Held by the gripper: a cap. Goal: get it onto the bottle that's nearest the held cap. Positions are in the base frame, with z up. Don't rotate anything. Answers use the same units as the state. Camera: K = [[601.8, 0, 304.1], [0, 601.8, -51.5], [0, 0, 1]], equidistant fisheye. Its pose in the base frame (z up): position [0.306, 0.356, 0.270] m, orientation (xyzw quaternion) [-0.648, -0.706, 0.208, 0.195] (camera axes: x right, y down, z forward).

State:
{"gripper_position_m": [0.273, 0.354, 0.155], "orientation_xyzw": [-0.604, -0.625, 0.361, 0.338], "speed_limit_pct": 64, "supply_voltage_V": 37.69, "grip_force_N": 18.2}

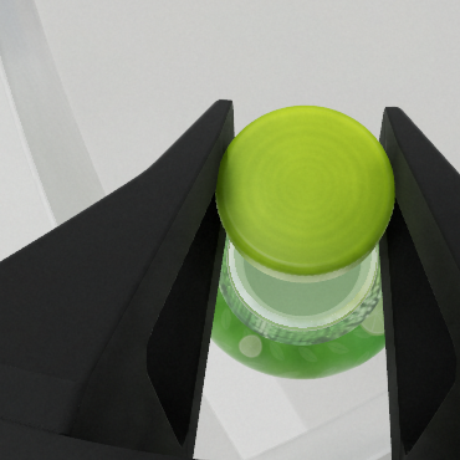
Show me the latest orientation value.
[-0.604, -0.625, 0.361, 0.338]
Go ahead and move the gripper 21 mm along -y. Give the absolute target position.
[0.273, 0.333, 0.155]
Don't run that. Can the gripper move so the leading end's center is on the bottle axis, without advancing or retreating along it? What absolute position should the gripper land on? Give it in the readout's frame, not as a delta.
[0.282, 0.354, 0.155]
